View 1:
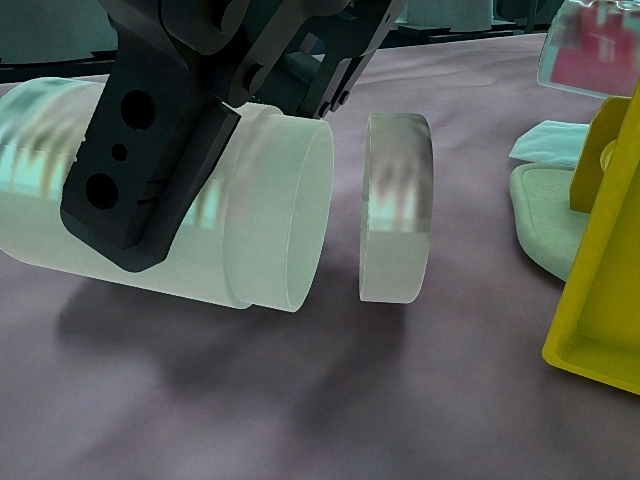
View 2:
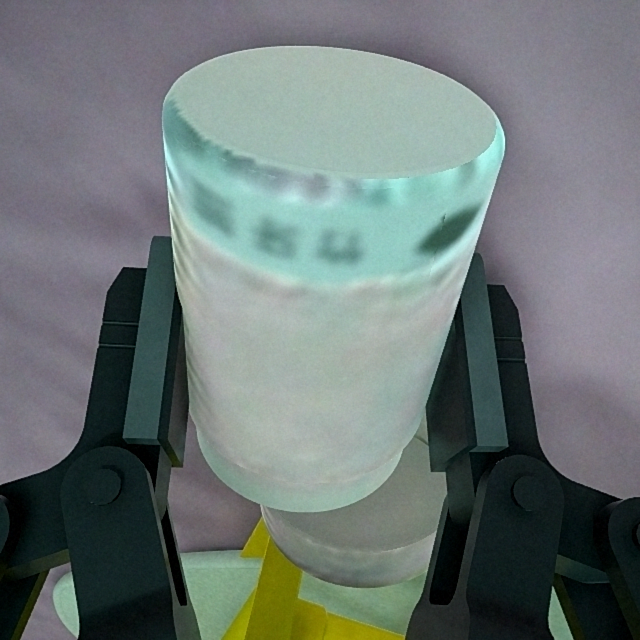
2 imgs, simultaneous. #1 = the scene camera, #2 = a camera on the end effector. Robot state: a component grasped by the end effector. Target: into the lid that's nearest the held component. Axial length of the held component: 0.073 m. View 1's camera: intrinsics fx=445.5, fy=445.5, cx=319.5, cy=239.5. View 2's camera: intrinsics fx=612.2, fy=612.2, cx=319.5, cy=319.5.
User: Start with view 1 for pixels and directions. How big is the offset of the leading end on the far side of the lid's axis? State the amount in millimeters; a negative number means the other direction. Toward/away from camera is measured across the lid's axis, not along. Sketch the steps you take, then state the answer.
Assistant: View 1: leading end at [313, 218], lid at [364, 208]
View 2: leading end at [301, 419], lid at [361, 458]
Let g be the gap along the axis, d the offset away from view 1's camera, and s the offset downward in view 1
s ≈ 3.2 mm
In view 1 it looks 12.3 mm out along the axis: 1.0 g + 0.04 d = 12.3
In view 2 it looks -13.3 mm across the axis (right is positive): 0.97 d - 0.24 s = -13.3
Solving: g = 12.8 mm, d = -12.9 mm
Answer: -12.9

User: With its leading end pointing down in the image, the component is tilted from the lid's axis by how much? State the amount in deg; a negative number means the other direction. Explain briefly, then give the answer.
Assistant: Leading end at [313, 218]
50 mm back along its center line: [128, 186]
If it were straight, that would be at [114, 209]
The difference has a component of 24.0 px up in the image
At about 3.9 px/mm, that's 24.0 / 3.9 = 6.2 mm
Its tail end leans asin(6.2 / 50) = 7° that way, so its leading end points down in the image
Answer: 7

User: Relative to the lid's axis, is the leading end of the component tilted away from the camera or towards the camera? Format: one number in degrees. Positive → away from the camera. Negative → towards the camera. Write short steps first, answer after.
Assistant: Leading end at [313, 218]
50 mm back along its center line: [128, 186]
If it were straight, that would be at [114, 209]
The difference has a component of 11.1 px away from the camera
At about 1.97 px/mm, that's 11.1 / 1.97 = 5.6 mm
Its tail end leans asin(5.6 / 50) = 6° that way, so its leading end points towards the camera
Answer: -6
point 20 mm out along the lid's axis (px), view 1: [291, 205]
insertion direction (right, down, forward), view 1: [1.00, 0.05, -0.06]
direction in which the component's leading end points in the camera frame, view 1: [0.97, 0.18, -0.16]
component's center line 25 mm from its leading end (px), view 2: [310, 338]
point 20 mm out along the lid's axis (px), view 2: [361, 395]
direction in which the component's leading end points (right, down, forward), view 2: [-0.09, 0.75, 0.66]
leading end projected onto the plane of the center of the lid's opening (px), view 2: [305, 458]
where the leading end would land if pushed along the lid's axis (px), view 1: [365, 220]
